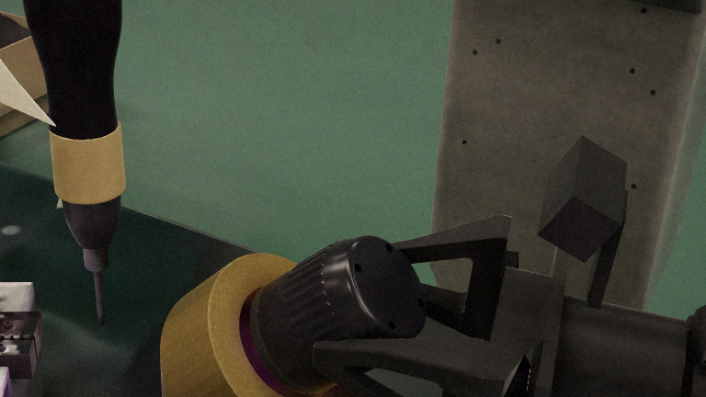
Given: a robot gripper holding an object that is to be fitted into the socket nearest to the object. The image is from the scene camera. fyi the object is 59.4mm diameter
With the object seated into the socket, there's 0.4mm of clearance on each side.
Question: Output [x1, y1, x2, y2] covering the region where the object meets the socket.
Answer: [230, 177, 450, 397]
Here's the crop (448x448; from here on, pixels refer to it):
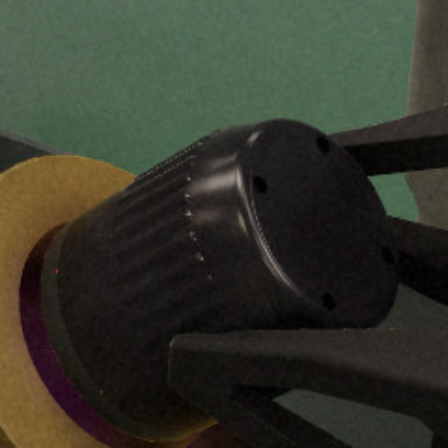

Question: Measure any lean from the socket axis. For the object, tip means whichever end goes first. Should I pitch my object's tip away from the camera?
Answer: Yes.

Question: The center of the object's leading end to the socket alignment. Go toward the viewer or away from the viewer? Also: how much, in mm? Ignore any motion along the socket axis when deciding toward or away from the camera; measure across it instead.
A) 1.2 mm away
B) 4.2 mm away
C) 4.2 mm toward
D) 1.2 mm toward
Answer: D

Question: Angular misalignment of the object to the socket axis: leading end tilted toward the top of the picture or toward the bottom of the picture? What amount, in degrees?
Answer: Up, 3 degrees

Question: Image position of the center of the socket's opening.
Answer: [121, 335]

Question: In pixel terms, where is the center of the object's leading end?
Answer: [129, 327]

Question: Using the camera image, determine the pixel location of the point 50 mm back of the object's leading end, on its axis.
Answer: [280, 246]

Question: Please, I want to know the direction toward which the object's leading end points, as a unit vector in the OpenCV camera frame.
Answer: [-0.71, 0.44, 0.56]

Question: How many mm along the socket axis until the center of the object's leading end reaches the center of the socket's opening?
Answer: 2.2 mm

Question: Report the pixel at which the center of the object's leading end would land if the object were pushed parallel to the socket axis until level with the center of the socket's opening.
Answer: [123, 331]

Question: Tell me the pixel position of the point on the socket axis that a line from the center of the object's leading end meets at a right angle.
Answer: [127, 331]
